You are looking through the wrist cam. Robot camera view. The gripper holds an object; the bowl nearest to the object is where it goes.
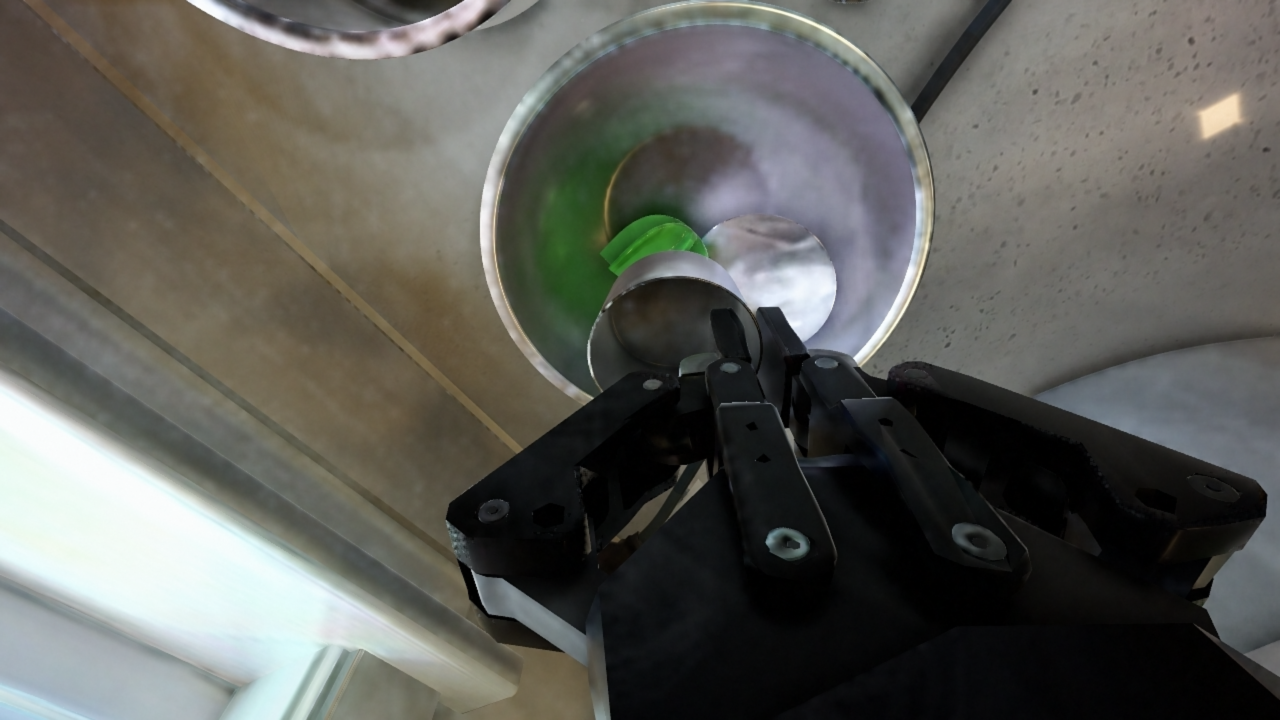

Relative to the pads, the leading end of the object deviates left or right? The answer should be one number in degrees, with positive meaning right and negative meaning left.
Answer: 1
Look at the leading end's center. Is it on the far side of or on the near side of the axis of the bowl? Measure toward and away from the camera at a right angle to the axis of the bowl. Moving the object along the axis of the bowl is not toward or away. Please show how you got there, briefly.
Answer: Leading end at x=673, y=312, bowl at x=703, y=266
Gap along the axis ≈ 55.7 mm
Pushed straight in, it lands at x=669, y=254
Its miss has a component of 17.8 px to the near side
Scale that way ≈ 2.11 px/mm
Offset = 17.8 / 2.11 = 8.4 mm
Final answer: near side
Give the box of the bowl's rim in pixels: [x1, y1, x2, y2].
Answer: [497, 21, 919, 425]
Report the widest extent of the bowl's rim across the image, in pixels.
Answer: 428 px
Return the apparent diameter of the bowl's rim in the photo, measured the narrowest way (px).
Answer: 395 px
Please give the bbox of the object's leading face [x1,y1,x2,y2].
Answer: [606, 248, 739, 367]
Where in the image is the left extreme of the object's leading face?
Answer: x=608, y=322
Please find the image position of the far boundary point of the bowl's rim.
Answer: x=721, y=424
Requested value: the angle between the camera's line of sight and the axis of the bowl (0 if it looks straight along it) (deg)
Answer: 23 degrees
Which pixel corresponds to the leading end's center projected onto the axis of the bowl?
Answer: x=715, y=327
